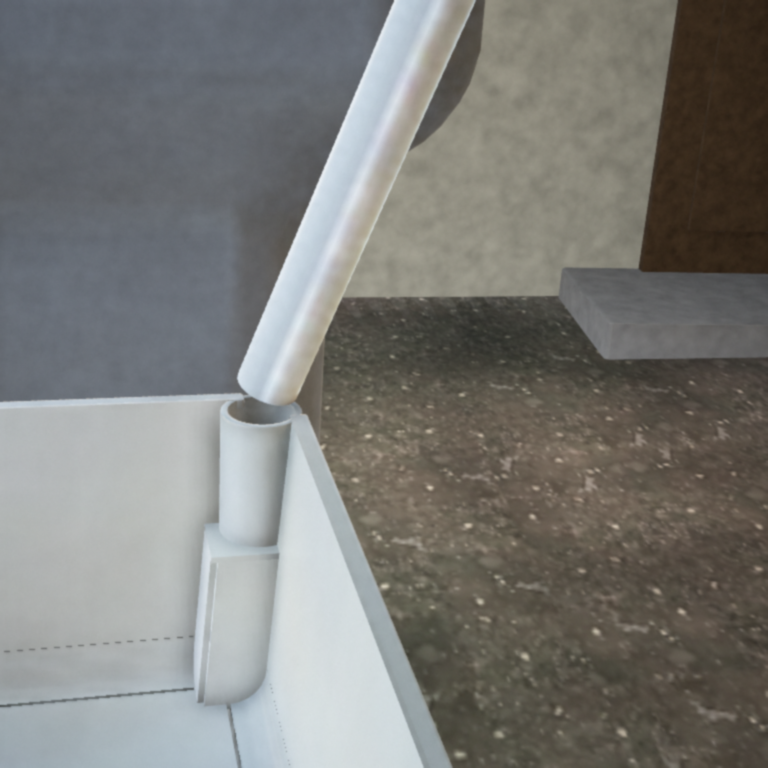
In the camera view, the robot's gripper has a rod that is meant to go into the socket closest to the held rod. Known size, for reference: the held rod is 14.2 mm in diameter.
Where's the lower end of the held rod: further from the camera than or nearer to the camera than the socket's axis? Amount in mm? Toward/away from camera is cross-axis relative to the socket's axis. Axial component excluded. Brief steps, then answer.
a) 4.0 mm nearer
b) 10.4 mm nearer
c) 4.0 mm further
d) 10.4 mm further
Leading end at [266, 387], socket at [261, 409]
Gap along the axis ≈ 3.8 mm
Pushed straight in, it lands at [266, 402]
Its miss has a component of 7.3 px further from the camera
Scale that way ≈ 1.81 px/mm
Offset = 7.3 / 1.81 = 4.0 mm
Answer: c

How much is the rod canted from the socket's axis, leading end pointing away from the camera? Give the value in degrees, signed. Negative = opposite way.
8

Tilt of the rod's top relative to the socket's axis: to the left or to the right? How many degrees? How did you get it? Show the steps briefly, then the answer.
Leading end at [266, 387]
50 mm back along its center line: [350, 194]
If it were straight, that would be at [272, 169]
The difference has a component of 77.9 px to the right
At about 4.79 px/mm, that's 77.9 / 4.79 = 16.3 mm
Its top leans asin(16.3 / 50) = 19° that way, so its leading end points to the left
Answer: 19 degrees right
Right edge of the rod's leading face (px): [296, 396]
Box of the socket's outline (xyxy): [228, 396, 294, 424]
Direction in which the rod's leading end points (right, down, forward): [-0.39, 0.80, 0.45]
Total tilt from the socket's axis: 21 degrees
